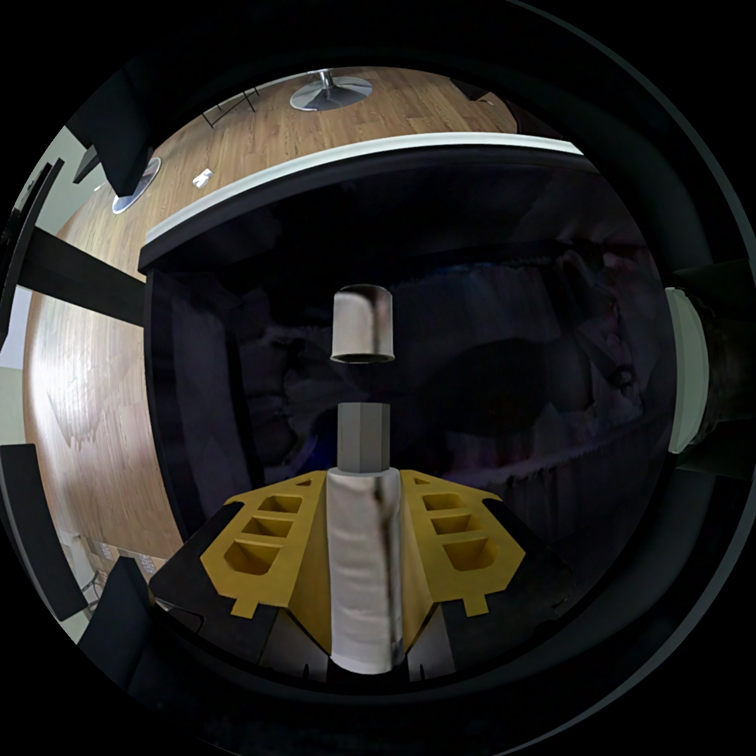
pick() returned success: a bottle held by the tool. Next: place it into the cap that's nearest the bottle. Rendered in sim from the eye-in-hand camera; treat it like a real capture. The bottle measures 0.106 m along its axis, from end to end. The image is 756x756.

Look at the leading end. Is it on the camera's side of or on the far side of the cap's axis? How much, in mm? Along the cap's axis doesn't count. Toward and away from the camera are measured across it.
Can't tell exactly from this view: somewhere between 12 mm to the camera's side and 1 mm to the camera's side. A closer look or another angle would help.
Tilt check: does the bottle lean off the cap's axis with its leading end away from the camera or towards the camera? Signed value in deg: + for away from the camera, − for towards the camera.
4
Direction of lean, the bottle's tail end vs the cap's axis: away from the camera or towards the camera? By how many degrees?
Towards, 4 degrees
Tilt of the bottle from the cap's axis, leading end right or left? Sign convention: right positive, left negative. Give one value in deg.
0
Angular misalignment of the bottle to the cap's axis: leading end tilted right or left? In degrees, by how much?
0 degrees
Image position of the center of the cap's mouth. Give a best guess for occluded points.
x=362, y=358
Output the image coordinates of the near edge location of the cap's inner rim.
x=362, y=354
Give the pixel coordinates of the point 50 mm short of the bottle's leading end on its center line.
x=364, y=545
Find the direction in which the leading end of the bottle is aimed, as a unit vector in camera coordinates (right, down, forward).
[0.00, -0.99, 0.17]
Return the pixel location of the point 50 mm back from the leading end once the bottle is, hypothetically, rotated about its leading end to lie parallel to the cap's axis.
x=365, y=540
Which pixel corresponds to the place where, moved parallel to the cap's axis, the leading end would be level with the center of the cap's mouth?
x=363, y=355
